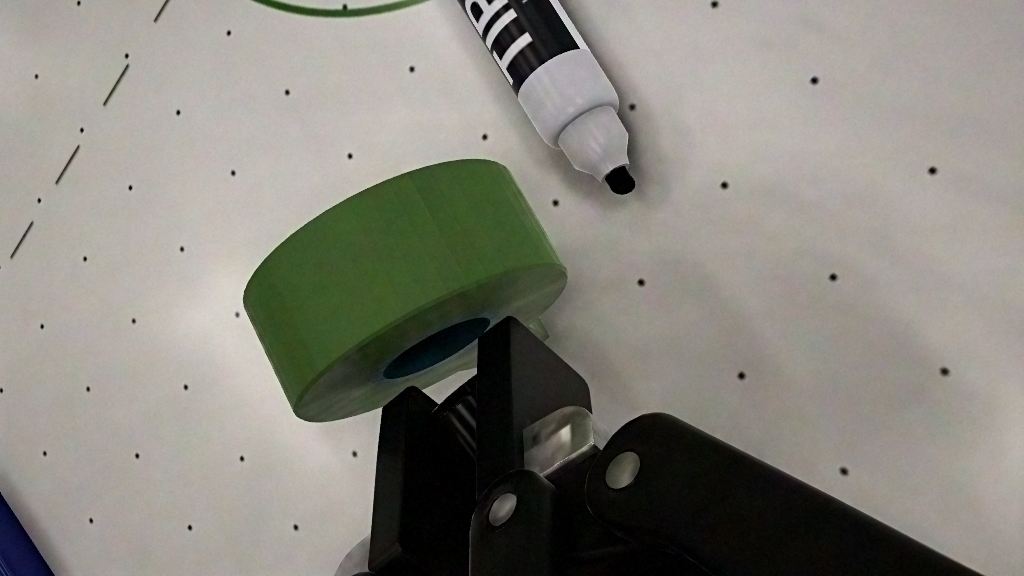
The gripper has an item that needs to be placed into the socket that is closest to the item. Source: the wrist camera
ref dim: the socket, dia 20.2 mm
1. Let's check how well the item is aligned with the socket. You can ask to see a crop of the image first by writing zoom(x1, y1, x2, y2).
zoom(330, 220, 570, 460)
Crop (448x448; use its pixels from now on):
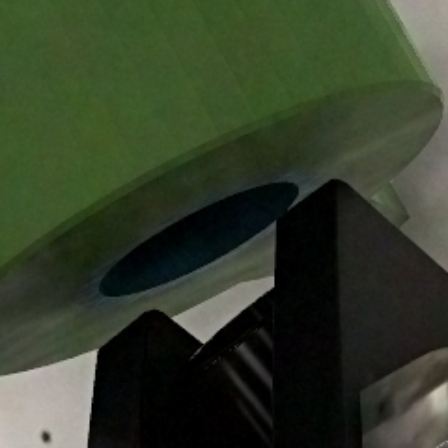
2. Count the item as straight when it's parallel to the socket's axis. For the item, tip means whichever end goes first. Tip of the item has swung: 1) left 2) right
1
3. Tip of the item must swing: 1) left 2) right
2
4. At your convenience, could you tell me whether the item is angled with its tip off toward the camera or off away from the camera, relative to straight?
Toward
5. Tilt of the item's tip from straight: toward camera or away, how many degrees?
Toward, 18°
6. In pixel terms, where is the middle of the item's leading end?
(244, 321)
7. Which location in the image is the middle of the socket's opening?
(200, 240)
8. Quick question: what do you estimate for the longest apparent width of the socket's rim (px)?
224 px
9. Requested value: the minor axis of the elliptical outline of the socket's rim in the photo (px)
52 px
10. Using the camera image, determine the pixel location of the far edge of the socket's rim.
(211, 262)
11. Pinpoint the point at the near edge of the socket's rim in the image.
(187, 215)
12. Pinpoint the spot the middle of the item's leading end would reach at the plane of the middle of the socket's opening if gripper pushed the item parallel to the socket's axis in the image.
(201, 239)
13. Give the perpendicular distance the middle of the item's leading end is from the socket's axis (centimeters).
0.02 cm
